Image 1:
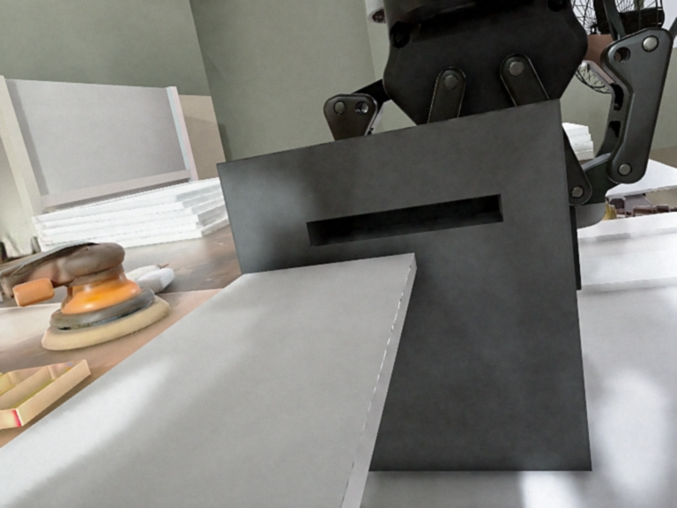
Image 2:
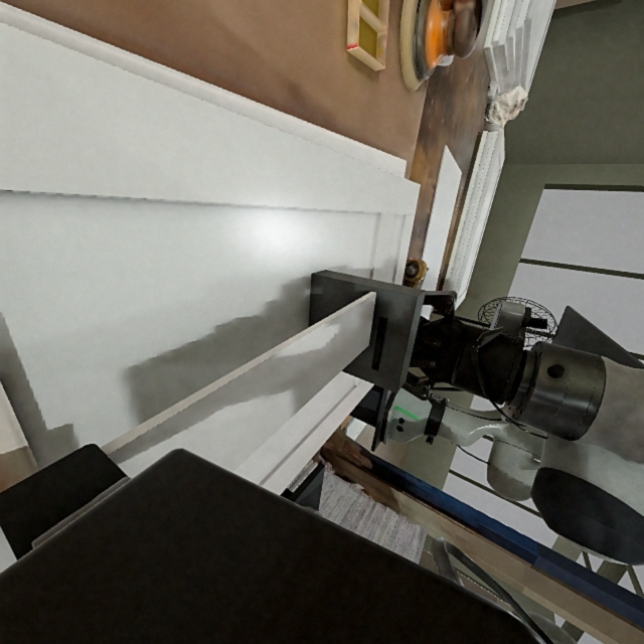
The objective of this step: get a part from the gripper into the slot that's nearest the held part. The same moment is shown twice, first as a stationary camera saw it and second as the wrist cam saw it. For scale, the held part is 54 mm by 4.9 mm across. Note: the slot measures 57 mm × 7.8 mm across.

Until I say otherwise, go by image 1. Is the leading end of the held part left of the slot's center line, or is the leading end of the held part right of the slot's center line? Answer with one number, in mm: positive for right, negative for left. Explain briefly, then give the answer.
Leading end at (326, 271), slot at (400, 221)
Gap along the axis ≈ 3.3 mm
Pushed straight in, it lands at (329, 268)
Its miss has a component of 70.3 px left
Scale that way ≈ 3.28 px/mm
Offset = 70.3 / 3.28 = 21.4 mm
=> -21.4

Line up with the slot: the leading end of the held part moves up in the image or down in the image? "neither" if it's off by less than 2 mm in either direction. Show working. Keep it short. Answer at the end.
Leading end at (326, 271), slot at (400, 221)
Gap along the axis ≈ 3.3 mm
Pushed straight in, it lands at (329, 268)
Its miss has a component of 50.7 px down in the image
Scale that way ≈ 3.24 px/mm
Offset = 50.7 / 3.24 = 15.6 mm
=> up

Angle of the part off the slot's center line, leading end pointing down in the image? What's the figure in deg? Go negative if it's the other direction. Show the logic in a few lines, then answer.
Leading end at (326, 271)
50 mm back along its center line: (270, 336)
If it were straight, that would be at (264, 338)
The difference has a component of 2.7 px up in the image
At about 4.41 px/mm, that's 2.7 / 4.41 = 0.6 mm
Its back end leans asin(0.6 / 50) = 1° that way, so its leading end points down in the image
=> +1

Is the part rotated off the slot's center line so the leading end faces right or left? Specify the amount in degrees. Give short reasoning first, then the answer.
Leading end at (326, 271)
50 mm back along its center line: (270, 336)
If it were straight, that would be at (264, 338)
The difference has a component of 6.3 px right
At about 4.5 px/mm, that's 6.3 / 4.5 = 1.4 mm
Its back end leans asin(1.4 / 50) = 2° that way, so its leading end points left
=> 2° left
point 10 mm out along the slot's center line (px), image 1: (395, 228)
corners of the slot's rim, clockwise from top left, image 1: (306, 222), (500, 193), (503, 221), (310, 246)
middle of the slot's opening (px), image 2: (379, 344)
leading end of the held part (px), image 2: (370, 319)
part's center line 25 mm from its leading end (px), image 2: (358, 328)
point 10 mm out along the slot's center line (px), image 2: (374, 348)
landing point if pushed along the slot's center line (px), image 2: (371, 318)

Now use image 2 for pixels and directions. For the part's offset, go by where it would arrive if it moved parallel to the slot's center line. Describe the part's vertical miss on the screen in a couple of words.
Too far up
